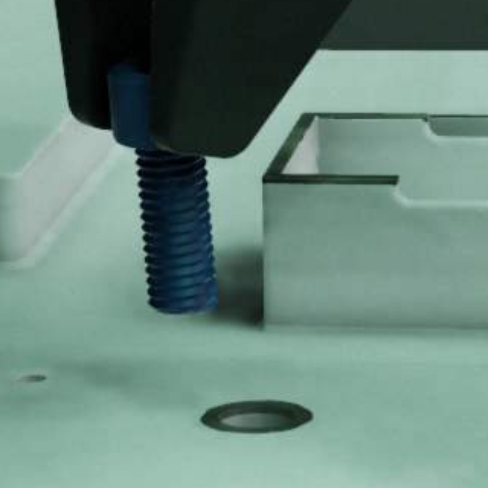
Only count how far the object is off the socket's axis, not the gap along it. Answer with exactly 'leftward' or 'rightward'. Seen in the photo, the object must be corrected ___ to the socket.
rightward

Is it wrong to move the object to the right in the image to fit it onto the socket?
No

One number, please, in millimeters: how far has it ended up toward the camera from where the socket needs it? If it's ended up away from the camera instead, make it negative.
-2.8 mm

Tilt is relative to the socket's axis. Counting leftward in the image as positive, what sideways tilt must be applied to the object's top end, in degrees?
-3°

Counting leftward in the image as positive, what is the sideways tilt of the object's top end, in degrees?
3°

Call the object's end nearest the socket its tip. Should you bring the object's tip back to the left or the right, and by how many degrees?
The left, 3°

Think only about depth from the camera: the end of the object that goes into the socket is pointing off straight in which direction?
Away from the camera

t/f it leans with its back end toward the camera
true
